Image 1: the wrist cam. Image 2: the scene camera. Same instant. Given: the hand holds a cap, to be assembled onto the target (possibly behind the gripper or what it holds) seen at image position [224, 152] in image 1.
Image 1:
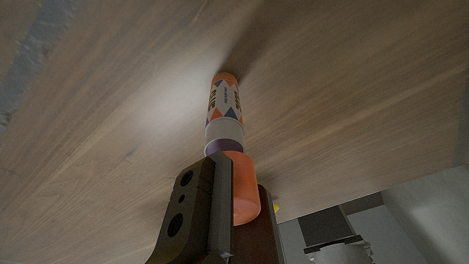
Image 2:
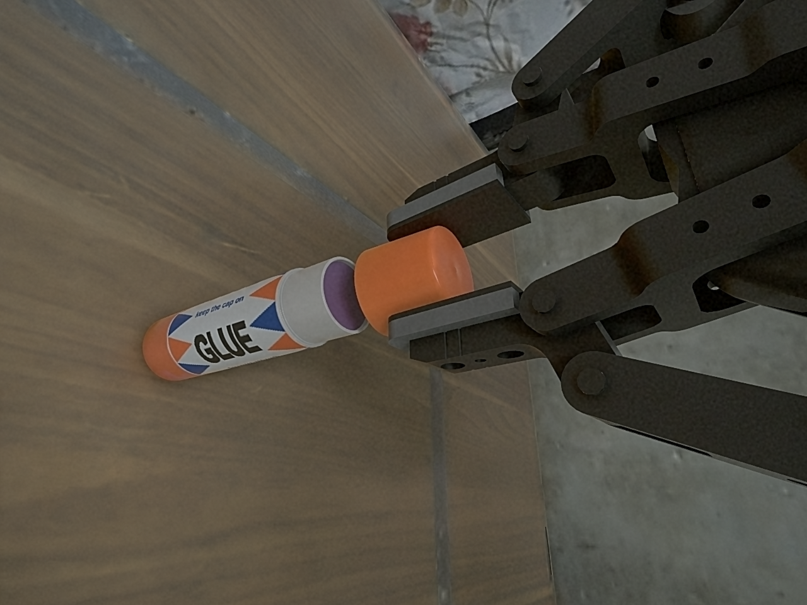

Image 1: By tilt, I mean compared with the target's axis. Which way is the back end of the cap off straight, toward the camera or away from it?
Toward the camera, by 2°.

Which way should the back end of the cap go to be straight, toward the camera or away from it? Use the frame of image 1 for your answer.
Away from the camera, by 2°.

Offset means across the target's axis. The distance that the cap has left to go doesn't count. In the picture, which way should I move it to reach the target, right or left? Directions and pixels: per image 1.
left

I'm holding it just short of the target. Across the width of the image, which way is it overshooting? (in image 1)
To the right.

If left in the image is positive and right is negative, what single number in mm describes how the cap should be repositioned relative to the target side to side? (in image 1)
+3 mm
